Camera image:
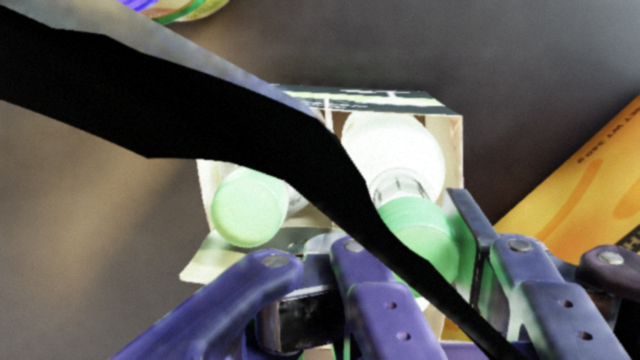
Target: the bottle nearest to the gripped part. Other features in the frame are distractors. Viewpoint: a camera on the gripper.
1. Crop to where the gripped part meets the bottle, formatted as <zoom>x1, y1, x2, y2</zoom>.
<zoom>330, 150, 470, 290</zoom>
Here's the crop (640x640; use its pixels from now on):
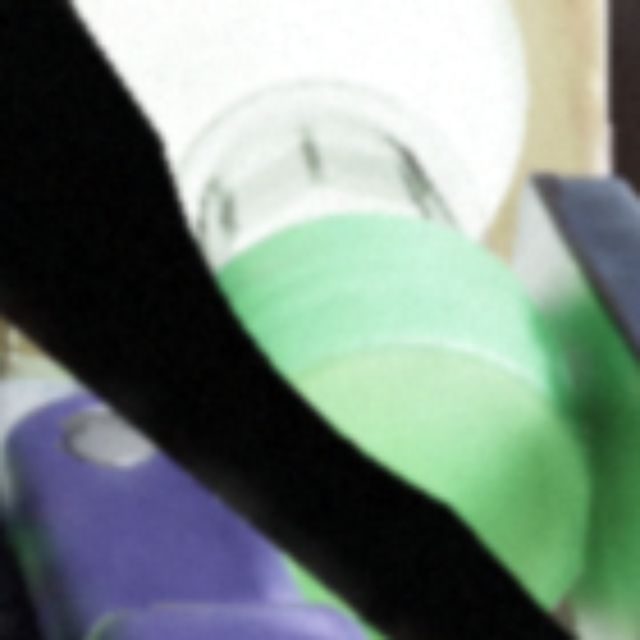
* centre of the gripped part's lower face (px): [354, 375]
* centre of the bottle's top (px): [341, 308]
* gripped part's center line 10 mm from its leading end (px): [377, 452]
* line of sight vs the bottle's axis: 18°
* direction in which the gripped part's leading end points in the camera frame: [0.00, -0.40, 0.92]
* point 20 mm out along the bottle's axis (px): [369, 402]
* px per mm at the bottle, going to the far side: 13.2
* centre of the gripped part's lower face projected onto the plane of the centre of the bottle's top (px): [334, 307]
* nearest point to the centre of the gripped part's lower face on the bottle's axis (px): [361, 376]
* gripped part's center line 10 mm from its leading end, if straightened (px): [370, 428]
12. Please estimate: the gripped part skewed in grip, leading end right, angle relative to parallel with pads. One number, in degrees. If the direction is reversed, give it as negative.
1
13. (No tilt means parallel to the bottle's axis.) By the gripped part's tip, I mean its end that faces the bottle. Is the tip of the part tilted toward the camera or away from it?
toward
